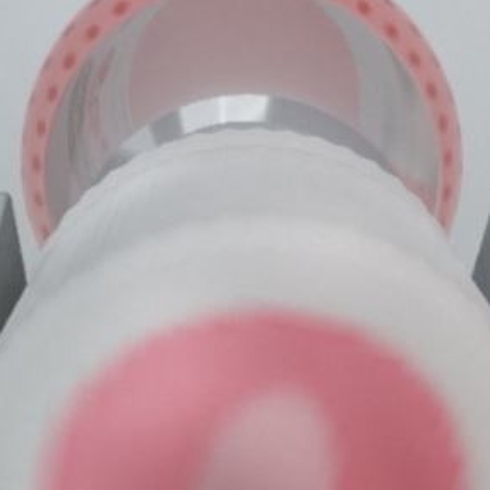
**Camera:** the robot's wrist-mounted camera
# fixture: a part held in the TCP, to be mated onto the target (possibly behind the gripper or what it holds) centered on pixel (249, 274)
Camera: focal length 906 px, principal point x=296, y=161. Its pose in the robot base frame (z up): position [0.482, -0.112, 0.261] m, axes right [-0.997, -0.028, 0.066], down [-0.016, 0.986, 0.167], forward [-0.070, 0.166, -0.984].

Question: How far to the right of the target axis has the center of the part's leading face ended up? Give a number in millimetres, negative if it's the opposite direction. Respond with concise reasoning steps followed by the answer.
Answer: Leading end at x=249, y=343, target at x=249, y=274
Gap along the axis ≈ 15.5 mm
Pushed straight on, it lands at x=246, y=276
Its miss has a component of 2.3 px left
Scale that way ≈ 11.8 px/mm
Offset = 2.3 / 11.8 = 0.2 mm
So: -0.2

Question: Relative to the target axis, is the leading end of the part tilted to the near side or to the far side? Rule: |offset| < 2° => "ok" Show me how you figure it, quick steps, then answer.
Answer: If it were straight, the part would be seen about 21° from end-on
It's seen about 26° from end-on
Its back end leans 26 - 21 = 5° to the far side, so its leading end points to the near side
So: near side

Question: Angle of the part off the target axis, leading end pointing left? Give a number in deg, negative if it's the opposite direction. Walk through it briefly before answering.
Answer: Leading end at x=249, y=343
10 mm back along its center line: x=254, y=421
If it were straight, that would be at x=252, y=407
The difference has a component of 1.1 px right
At about 17.49 px/mm, that's 1.1 / 17.49 = 0.1 mm
Its back end leans asin(0.1 / 10) = 1° that way, so its leading end points left
So: 1

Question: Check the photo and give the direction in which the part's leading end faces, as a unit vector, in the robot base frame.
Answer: [0.01, -0.09, -1.00]

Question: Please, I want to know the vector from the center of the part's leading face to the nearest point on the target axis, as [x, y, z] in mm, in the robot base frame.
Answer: [-0.2, -0.2, 0.0]

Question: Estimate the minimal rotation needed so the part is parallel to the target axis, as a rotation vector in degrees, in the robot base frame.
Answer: [5, 1, 0]
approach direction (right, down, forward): [-0.07, -0.17, 0.98]
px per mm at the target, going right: 11.8
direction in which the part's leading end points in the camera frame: [-0.08, -0.26, 0.96]
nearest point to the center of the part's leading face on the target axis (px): x=252, y=340
